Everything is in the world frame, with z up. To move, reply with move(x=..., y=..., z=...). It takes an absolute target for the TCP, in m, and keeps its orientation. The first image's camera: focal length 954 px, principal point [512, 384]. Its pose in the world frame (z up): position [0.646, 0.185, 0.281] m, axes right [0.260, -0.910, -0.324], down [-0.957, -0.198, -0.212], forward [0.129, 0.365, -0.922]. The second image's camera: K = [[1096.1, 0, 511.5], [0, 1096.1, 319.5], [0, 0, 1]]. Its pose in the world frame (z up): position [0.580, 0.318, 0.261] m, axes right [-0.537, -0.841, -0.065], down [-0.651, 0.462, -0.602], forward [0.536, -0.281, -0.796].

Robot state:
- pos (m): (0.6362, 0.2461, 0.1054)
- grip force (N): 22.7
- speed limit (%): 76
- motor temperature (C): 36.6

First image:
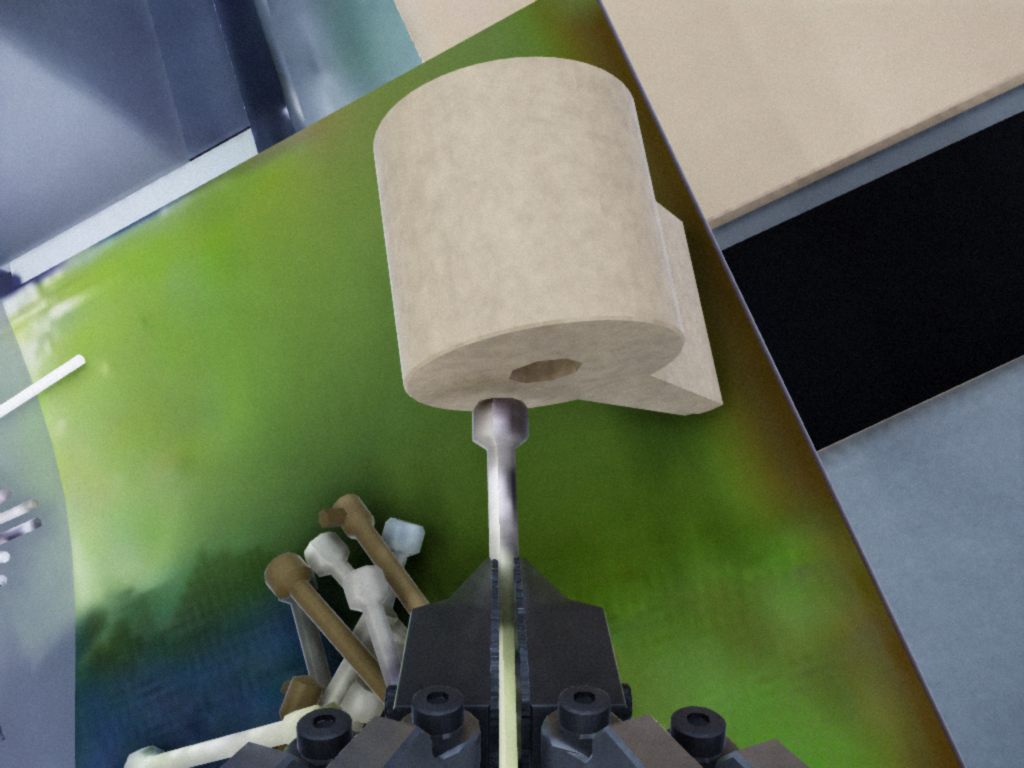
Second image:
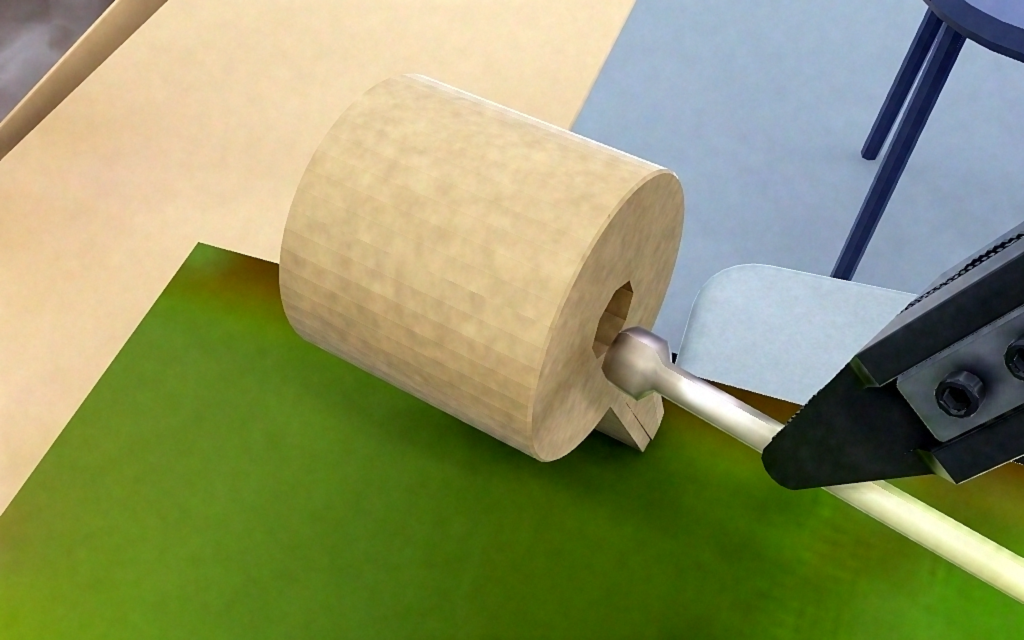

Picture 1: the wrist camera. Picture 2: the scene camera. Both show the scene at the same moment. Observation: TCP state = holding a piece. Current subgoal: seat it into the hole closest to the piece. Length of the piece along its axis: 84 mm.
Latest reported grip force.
22.7 N
